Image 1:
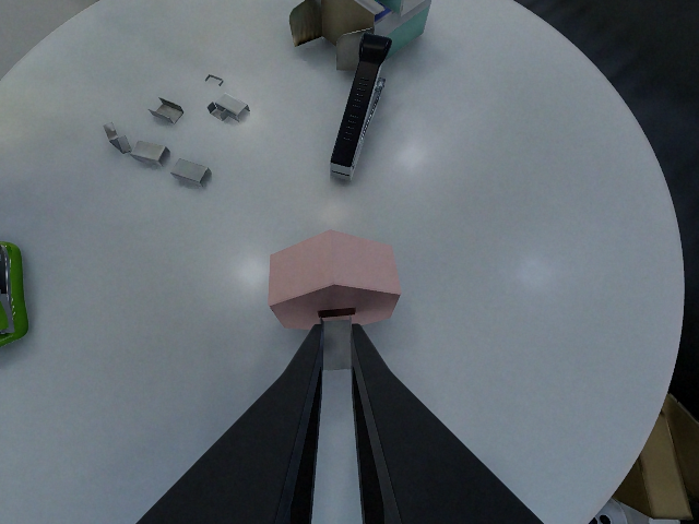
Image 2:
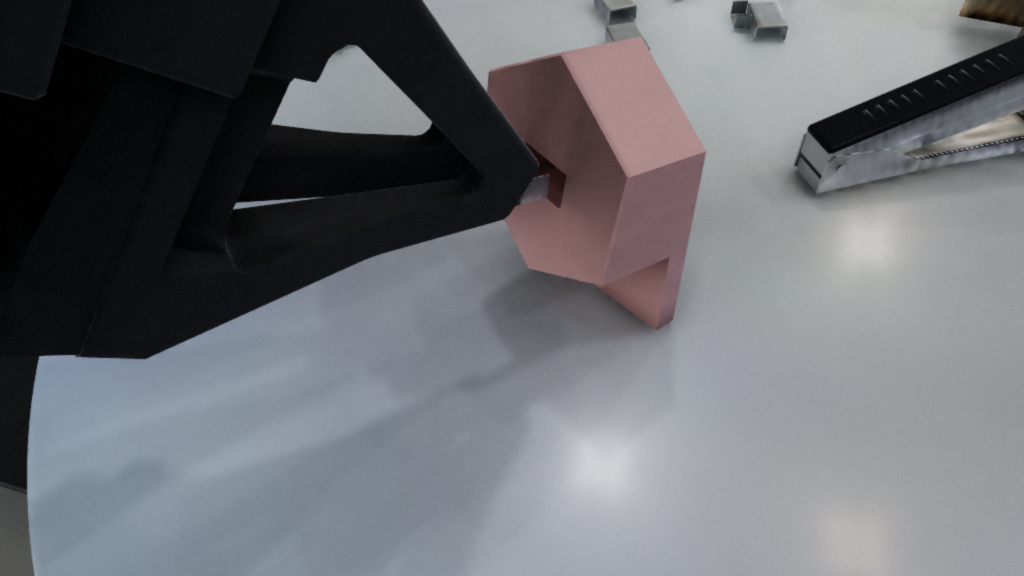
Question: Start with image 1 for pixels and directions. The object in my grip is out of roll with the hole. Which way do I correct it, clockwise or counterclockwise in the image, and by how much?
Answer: Clockwise, by 7°.

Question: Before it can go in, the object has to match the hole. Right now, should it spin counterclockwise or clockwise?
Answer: clockwise

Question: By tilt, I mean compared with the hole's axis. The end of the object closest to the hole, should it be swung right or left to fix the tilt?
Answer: It should be swung left.

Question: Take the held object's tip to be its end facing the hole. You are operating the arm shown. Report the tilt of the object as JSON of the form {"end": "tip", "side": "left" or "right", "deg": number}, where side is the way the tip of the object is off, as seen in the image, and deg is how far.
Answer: {"end": "tip", "side": "right", "deg": 4}

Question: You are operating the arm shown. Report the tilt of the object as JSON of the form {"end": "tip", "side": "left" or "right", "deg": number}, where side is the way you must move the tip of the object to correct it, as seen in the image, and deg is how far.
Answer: {"end": "tip", "side": "left", "deg": 4}
